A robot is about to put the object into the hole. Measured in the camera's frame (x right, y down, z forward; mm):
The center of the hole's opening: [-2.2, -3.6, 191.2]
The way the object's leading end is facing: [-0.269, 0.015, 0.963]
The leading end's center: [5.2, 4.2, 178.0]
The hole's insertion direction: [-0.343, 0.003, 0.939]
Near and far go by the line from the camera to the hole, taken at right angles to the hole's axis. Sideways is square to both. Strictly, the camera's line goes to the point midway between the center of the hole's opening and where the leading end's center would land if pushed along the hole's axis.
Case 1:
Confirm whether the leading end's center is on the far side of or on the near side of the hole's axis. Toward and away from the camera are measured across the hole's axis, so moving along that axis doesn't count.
Far side
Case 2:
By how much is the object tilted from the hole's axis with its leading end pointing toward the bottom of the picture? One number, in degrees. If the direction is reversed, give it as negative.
1
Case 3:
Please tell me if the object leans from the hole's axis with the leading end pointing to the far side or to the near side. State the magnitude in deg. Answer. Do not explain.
4° to the far side
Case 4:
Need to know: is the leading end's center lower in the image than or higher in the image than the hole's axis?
Lower
